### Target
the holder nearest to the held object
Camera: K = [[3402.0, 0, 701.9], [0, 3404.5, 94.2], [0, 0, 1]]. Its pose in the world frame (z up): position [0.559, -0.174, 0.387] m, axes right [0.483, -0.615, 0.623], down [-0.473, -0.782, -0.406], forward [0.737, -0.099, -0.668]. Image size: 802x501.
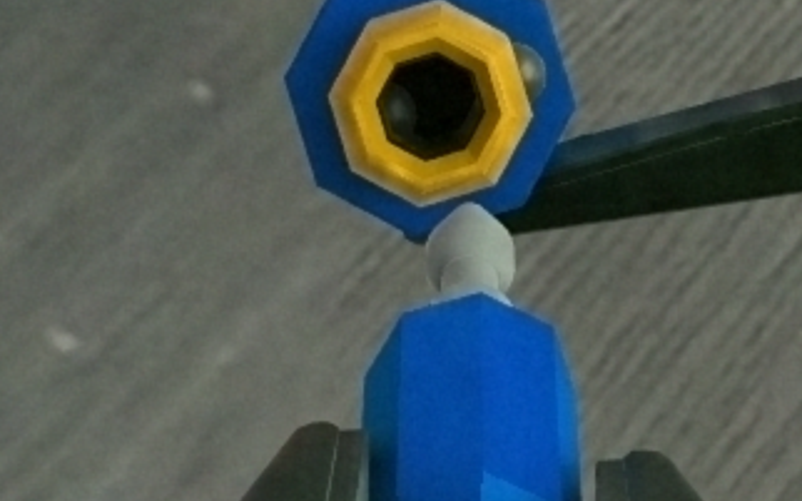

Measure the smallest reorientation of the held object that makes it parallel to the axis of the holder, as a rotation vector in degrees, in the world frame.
[-11, 12, -12]
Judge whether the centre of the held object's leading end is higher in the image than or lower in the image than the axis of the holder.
lower
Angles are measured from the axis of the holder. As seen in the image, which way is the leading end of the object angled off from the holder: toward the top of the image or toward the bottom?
top
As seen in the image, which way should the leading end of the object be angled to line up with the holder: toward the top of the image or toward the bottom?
bottom
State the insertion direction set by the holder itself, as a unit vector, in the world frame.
[0.74, 0.00, -0.67]
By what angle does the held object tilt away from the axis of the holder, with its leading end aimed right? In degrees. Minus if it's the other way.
0
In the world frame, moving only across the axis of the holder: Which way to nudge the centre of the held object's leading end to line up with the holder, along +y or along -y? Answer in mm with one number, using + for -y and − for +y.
-4.3
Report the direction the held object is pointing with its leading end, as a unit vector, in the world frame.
[0.83, 0.28, -0.48]
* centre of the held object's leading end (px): (469, 216)
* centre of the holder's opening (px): (430, 106)
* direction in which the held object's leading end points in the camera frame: [-0.06, -0.42, 0.91]
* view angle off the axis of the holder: 5°
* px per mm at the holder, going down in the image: 17.4
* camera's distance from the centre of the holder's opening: 19.6 cm
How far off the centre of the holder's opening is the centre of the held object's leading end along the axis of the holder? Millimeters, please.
Can't tell exactly from nearly end-on: about 17 to 38 mm. A side view would help.
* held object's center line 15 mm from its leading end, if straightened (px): (467, 252)
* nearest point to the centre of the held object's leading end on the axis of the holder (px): (422, 144)
